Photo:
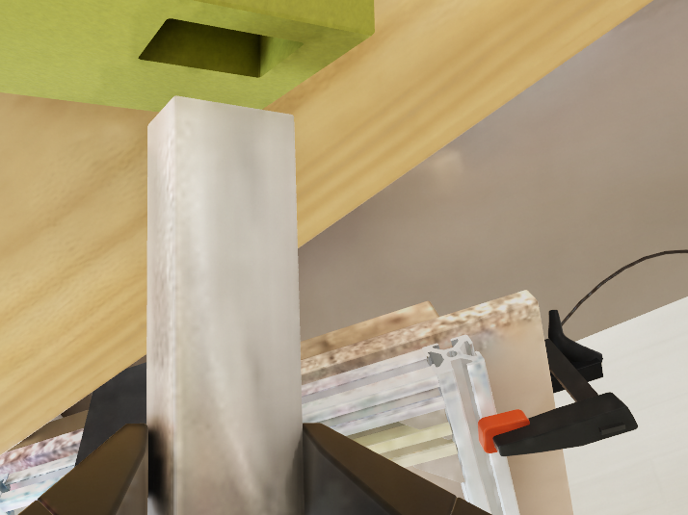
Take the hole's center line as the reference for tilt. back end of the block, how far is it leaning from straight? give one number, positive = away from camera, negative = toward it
-3.6°
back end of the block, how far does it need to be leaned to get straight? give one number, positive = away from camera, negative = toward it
+3.6°
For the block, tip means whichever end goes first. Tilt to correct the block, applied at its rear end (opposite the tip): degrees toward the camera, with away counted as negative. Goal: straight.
-3.6°
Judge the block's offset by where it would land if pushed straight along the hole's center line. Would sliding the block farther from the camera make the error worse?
Yes
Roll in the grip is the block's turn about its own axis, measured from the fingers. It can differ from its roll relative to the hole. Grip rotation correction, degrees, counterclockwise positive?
+19.7°
